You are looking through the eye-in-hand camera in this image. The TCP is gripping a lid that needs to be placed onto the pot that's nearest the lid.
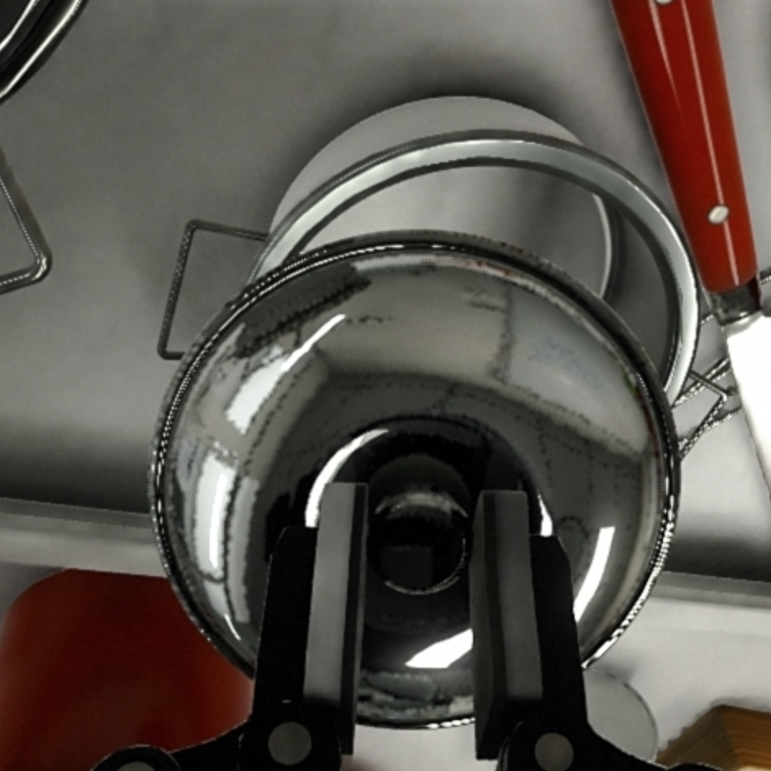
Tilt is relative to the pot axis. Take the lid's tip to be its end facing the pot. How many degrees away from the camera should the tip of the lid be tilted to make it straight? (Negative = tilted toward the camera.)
-23°
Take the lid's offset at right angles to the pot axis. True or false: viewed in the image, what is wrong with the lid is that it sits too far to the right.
False
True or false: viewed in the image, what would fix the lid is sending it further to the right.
True
